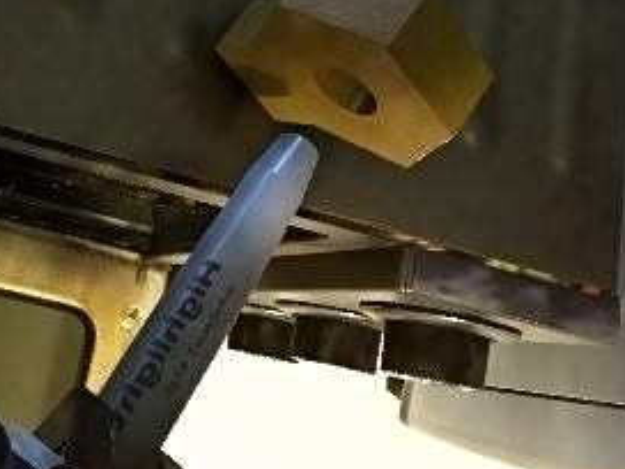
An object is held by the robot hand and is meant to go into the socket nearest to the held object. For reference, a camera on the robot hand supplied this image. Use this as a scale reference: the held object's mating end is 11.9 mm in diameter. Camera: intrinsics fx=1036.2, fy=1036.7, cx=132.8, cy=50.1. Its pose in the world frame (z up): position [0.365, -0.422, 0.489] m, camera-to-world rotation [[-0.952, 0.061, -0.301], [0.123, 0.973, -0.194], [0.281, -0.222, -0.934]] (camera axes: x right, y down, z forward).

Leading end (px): x=299, y=147
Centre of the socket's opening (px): x=344, y=90
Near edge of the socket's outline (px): x=354, y=76
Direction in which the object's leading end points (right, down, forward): [0.53, -0.66, 0.53]
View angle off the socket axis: 64°
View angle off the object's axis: 57°
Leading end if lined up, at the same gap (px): x=299, y=151
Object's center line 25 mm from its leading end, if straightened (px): x=231, y=240
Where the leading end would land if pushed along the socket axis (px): x=344, y=85
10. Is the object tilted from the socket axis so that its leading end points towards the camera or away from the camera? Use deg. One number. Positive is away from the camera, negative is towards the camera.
11
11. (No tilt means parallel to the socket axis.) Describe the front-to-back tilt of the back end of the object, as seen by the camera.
Leaning toward the camera
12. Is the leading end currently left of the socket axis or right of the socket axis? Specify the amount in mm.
1 mm left
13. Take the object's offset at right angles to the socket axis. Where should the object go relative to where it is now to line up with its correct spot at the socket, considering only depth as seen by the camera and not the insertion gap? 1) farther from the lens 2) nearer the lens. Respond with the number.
1
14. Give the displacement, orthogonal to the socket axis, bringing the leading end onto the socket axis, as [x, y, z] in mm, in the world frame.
[-0.7, 0.7, -1.6]
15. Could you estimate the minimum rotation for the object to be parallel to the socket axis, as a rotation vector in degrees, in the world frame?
[-8, 8, -1]
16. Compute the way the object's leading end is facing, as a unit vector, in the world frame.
[-0.70, -0.68, -0.20]
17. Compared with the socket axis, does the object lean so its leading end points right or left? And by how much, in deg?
4° left
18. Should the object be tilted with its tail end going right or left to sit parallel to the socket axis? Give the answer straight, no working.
Left
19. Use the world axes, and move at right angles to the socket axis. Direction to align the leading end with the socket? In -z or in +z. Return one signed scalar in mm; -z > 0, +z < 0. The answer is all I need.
2
